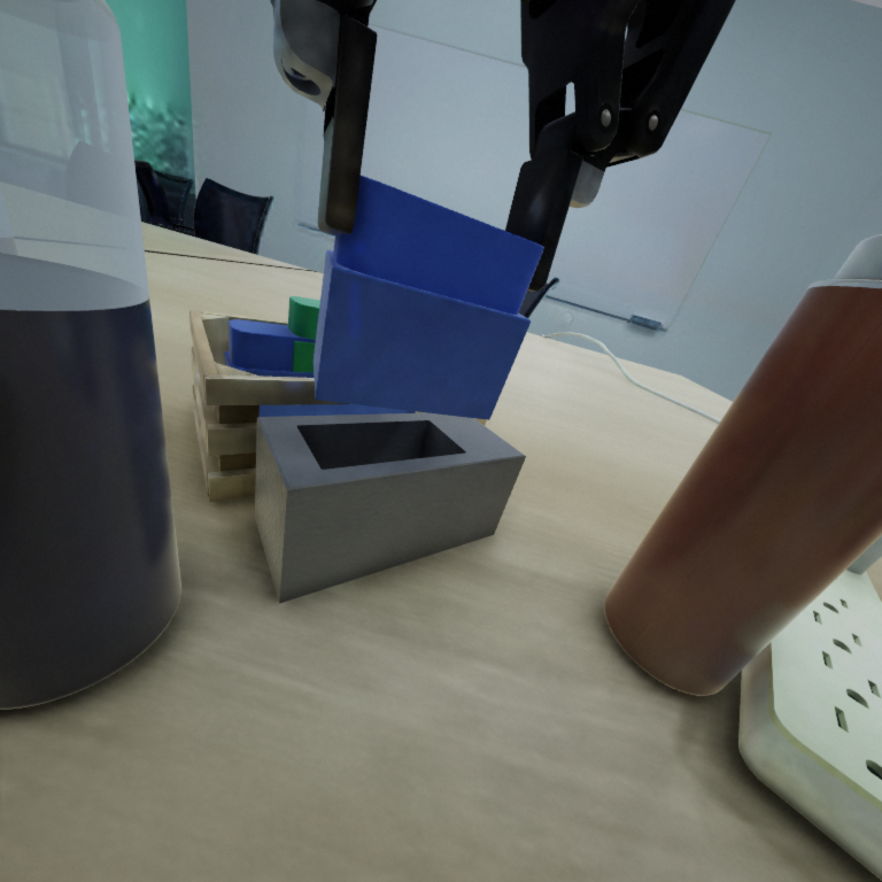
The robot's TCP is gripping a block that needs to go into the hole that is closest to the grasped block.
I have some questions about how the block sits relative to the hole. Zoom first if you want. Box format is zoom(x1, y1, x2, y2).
zoom(160, 140, 560, 540)
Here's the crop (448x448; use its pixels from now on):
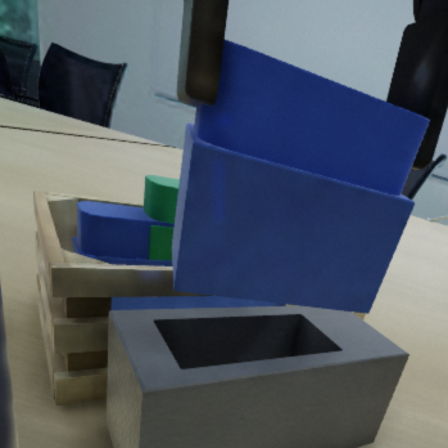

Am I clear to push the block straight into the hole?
No. Swing the block's upper end 3° left and 4° farther from the camera, pivoting on its leading end. Twist it 15° counterclockwise, as seen from its upper end. Shift the block 2.2 mm left and 4.8 mm farther from the camera. Then guide it straight in.

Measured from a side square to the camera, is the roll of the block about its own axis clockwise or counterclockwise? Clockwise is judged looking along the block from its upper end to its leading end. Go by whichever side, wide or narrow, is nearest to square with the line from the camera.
Counterclockwise
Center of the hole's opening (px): [253, 336]
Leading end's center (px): [271, 280]
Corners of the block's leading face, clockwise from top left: [171, 246], [337, 273], [369, 313], [173, 291]
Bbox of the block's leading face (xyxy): [171, 246, 369, 313]
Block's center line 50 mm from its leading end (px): [315, 115]
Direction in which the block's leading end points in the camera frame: [-0.29, 0.82, 0.49]
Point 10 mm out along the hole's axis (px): [258, 311]
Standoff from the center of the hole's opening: 24.3 mm
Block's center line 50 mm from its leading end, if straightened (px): [306, 113]
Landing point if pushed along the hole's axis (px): [258, 343]
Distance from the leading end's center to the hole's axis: 5.2 mm
